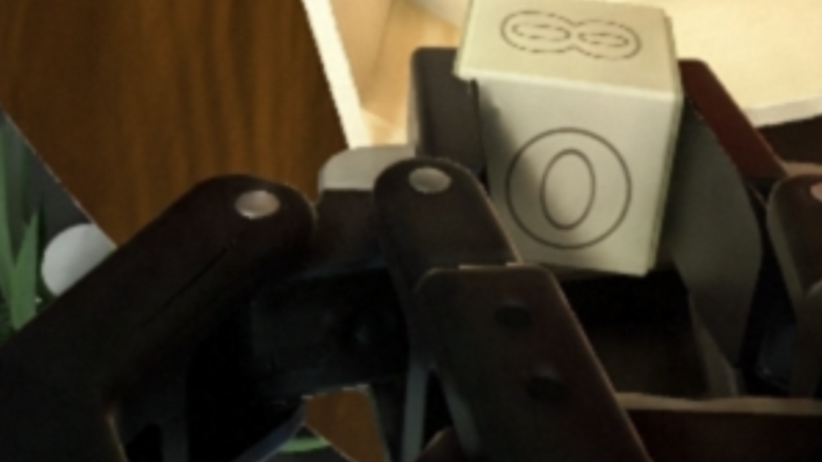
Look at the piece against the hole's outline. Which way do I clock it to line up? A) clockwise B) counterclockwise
B
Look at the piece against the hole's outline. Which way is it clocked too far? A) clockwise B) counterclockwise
A
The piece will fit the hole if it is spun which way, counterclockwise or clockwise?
counterclockwise
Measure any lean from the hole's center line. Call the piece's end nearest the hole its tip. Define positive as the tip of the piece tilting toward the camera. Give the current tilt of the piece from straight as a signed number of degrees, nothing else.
-4.0
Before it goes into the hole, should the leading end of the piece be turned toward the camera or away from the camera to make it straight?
toward
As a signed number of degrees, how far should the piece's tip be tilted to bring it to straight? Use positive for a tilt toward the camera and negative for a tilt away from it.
+4.0°
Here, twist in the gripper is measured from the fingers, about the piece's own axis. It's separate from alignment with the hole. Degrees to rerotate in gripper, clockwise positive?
-9.7°
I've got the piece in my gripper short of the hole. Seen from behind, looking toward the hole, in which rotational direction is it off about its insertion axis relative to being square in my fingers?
Clockwise
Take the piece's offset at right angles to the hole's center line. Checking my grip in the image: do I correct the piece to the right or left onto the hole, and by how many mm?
Right, 3.1 mm
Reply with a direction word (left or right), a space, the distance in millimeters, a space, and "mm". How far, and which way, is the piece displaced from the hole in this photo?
left 3.1 mm
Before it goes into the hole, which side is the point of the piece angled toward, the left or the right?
It's angled toward the left.
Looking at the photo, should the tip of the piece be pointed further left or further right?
It should be pointed further right.
